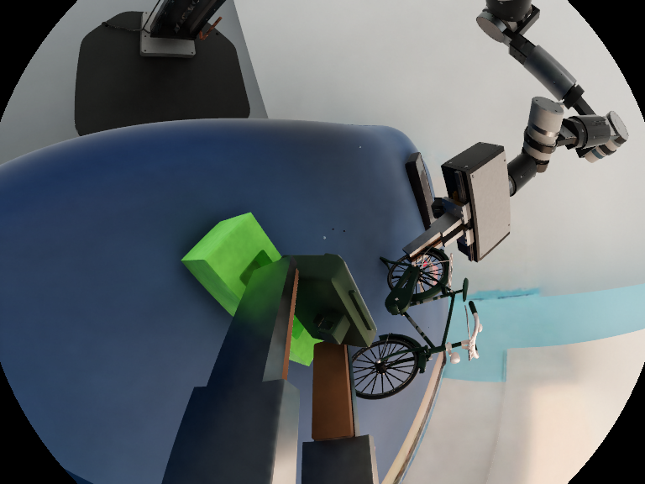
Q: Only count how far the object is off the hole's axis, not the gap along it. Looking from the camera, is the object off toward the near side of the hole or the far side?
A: Far side

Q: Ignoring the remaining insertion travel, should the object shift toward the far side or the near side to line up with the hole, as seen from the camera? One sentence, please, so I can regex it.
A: It should shift toward the near side.

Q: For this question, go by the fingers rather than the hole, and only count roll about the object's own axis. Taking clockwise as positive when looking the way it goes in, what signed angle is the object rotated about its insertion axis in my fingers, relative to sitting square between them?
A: 2°

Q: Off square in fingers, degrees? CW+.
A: +2°

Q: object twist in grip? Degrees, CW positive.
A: +2°

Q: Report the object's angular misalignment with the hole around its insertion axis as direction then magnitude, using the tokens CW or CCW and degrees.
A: CW 3

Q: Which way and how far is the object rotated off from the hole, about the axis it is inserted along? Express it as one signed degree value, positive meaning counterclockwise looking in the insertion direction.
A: -3°
